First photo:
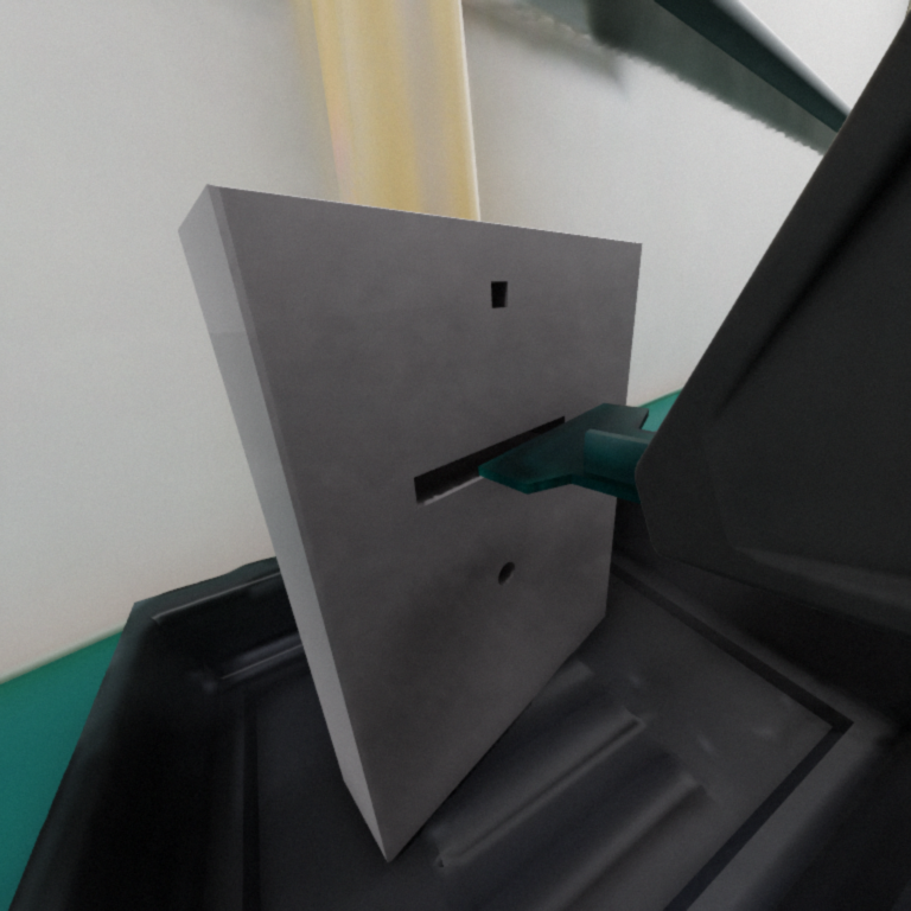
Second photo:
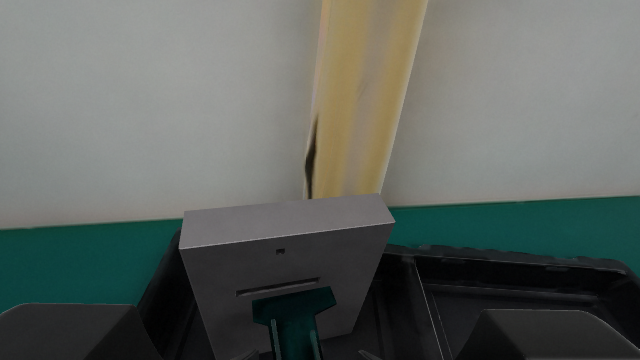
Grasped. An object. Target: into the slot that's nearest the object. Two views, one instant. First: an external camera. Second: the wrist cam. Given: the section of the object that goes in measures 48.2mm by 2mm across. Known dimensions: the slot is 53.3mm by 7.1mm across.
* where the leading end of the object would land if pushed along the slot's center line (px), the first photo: (519, 426)
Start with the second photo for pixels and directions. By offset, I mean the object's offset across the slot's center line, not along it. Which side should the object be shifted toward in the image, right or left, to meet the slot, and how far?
Left, 6.8 mm
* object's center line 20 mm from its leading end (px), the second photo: (298, 326)
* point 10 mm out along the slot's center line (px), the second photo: (281, 301)
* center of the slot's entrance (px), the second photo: (279, 286)
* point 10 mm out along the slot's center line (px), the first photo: (537, 464)
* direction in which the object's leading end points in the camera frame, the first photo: [-0.68, -0.24, 0.69]
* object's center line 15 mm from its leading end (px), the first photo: (611, 447)
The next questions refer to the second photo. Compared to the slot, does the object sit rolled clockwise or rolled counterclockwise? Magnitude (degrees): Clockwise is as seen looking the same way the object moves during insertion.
3° counterclockwise
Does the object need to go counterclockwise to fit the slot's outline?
No
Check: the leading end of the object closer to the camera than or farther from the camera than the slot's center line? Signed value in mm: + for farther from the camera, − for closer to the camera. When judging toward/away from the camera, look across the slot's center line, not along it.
-4.7
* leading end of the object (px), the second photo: (291, 292)
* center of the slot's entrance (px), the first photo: (503, 454)
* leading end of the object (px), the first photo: (548, 433)
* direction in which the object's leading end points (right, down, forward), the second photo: [-0.25, -0.64, 0.73]
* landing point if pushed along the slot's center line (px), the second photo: (289, 280)
